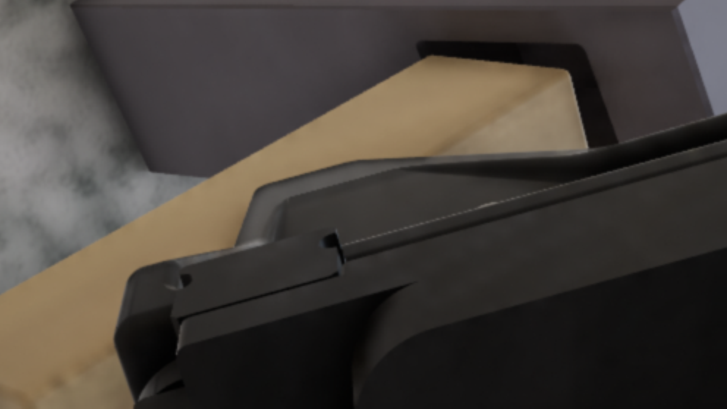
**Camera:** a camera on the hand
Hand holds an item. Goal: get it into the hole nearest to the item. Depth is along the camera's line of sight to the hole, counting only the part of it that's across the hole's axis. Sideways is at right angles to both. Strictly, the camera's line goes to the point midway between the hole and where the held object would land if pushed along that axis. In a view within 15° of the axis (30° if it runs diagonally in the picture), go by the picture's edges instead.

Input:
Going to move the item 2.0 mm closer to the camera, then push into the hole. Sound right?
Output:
Not yet. That move goes the wrong way. Swing the item's rear end 9 degrees down in the image, pivoting on its leading end. Shift the item 2.0 mm farther from the camera. Then push it straight in.

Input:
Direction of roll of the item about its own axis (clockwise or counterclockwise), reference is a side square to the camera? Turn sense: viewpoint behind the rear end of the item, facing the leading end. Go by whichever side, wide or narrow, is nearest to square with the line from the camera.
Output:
Clockwise
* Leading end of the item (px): [511, 112]
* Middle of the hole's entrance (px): [517, 102]
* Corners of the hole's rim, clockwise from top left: [413, 40], [583, 43], [627, 167], [459, 154]
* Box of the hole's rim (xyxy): [413, 40, 627, 167]
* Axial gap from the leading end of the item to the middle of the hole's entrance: 3.4 mm
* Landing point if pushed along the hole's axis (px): [527, 98]
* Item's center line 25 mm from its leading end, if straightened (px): [385, 232]
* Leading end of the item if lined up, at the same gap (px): [501, 116]
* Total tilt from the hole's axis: 9 degrees
